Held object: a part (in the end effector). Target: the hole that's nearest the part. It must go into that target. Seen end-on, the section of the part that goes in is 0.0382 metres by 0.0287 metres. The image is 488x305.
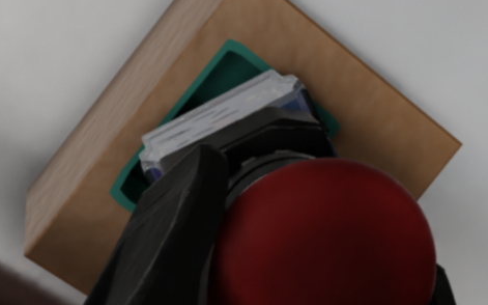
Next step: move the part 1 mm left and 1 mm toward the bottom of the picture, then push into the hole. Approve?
No. Roll the part 25.4° counterclockwise, as seen from its back end. Then make that move, and guide it straight in.
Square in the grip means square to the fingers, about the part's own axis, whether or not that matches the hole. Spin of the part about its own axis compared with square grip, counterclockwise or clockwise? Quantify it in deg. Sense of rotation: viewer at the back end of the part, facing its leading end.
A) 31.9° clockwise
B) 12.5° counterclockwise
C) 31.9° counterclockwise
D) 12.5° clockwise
A
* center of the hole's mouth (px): [226, 158]
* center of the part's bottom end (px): [233, 155]
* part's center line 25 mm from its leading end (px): [257, 188]
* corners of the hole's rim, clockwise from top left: [228, 45], [333, 127], [223, 265], [115, 190]
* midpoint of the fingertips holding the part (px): [304, 232]
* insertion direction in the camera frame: [-0.22, -0.24, 0.95]
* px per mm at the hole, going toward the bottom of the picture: 4.2
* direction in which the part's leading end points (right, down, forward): [-0.22, -0.24, 0.95]
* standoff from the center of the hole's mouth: 3 mm
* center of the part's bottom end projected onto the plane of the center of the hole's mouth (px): [231, 152]
